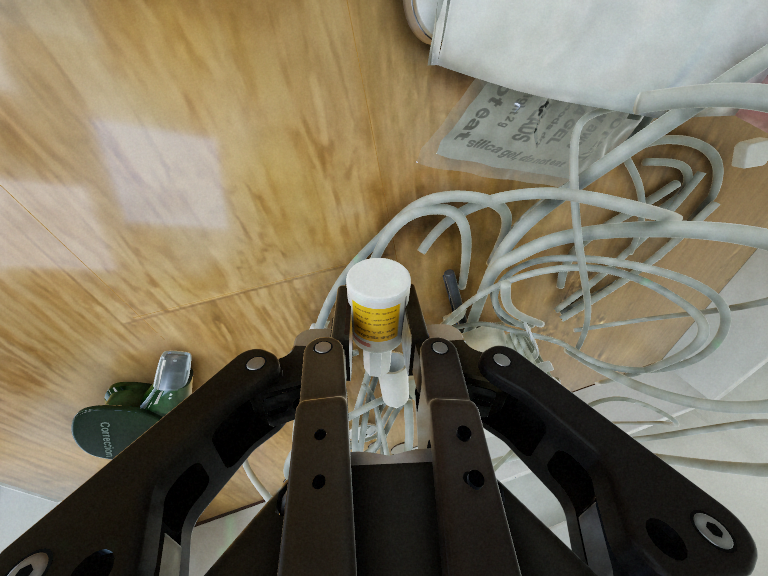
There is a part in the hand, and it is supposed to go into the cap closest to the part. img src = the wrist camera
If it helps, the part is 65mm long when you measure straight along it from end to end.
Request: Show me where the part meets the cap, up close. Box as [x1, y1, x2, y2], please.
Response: [320, 290, 480, 450]
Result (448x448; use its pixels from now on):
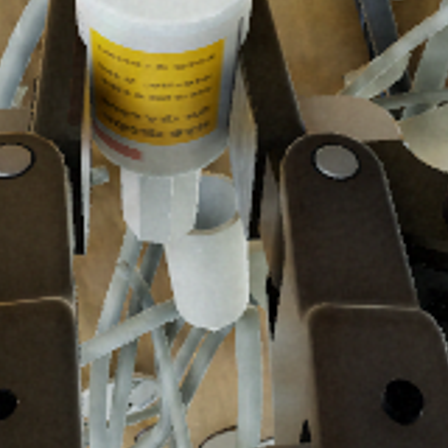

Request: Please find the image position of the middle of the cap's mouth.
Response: (200, 202)

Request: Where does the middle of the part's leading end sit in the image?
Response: (160, 210)

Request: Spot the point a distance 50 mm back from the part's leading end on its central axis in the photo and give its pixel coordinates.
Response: (163, 34)

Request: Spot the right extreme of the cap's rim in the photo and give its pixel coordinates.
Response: (238, 196)

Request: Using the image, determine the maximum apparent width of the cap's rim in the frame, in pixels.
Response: 77 px

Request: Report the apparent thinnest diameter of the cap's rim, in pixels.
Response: 53 px

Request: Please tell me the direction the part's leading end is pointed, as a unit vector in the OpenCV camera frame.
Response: [-0.02, 0.73, 0.68]

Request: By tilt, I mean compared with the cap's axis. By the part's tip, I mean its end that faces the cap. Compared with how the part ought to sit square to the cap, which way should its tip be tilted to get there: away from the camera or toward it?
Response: Toward it

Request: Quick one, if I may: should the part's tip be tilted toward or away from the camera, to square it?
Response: Toward

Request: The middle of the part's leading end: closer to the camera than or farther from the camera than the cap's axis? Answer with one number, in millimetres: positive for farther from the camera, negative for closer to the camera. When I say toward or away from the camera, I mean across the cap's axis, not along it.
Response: -9.2
